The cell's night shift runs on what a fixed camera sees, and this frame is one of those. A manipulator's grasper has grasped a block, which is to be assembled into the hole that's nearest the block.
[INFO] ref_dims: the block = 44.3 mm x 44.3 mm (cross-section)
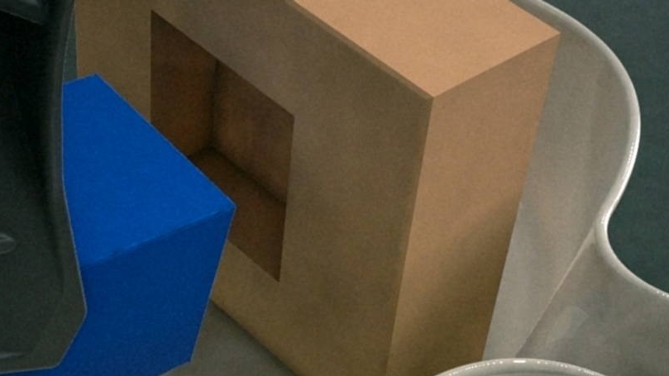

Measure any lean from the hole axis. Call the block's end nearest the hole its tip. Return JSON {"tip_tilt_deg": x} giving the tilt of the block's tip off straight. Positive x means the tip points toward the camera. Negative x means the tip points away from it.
{"tip_tilt_deg": -6}
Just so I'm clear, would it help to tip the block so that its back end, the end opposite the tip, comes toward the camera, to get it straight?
No
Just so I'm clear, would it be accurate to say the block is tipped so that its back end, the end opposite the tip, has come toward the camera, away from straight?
Yes
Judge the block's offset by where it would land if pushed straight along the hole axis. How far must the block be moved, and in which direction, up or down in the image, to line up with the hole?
6.9 mm up
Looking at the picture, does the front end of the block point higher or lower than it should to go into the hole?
lower
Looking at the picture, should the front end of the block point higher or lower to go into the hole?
higher
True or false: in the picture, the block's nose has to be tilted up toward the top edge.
True
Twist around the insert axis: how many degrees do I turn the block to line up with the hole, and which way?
6°, counterclockwise
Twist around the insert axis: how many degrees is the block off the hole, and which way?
6°, clockwise
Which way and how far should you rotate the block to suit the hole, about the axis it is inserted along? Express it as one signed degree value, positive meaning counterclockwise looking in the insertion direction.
+6°
